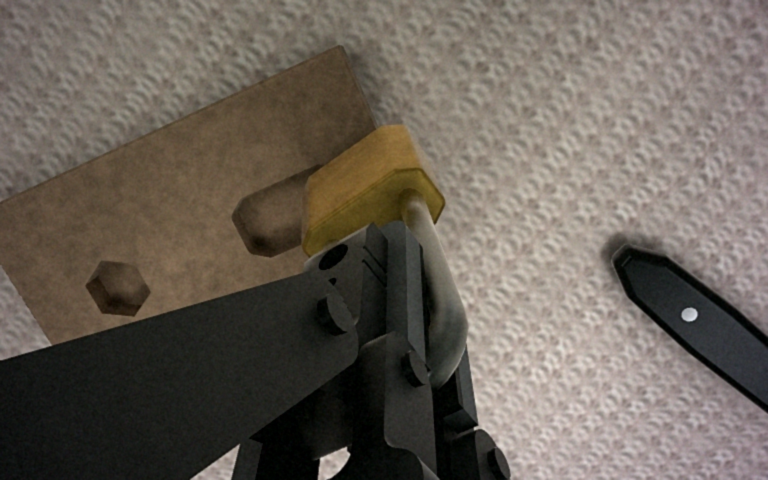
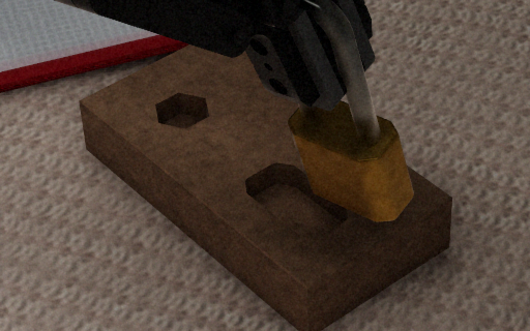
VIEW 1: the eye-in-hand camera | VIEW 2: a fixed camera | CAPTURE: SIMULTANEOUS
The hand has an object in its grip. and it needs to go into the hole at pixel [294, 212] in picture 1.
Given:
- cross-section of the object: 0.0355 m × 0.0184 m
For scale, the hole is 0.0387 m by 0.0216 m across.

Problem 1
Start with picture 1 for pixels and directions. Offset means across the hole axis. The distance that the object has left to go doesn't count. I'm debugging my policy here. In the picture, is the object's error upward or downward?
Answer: Upward
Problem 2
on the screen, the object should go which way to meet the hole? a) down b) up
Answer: a
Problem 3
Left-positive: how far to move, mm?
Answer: 23 mm
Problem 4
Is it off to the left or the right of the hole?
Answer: right
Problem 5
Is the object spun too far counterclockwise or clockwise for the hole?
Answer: Counterclockwise
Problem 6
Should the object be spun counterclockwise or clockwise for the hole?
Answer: Clockwise
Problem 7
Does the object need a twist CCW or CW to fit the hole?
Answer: It needs a 12° twist CW.
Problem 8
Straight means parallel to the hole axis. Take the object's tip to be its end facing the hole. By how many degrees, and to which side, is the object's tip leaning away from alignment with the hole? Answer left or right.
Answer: 5 degrees, left
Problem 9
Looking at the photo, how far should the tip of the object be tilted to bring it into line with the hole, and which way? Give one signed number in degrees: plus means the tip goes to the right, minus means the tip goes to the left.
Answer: 5°
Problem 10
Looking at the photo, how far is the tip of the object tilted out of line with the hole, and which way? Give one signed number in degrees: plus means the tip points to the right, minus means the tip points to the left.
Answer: -5°
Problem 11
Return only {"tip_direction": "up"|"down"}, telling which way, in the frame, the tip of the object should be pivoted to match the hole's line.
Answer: {"tip_direction": "down"}
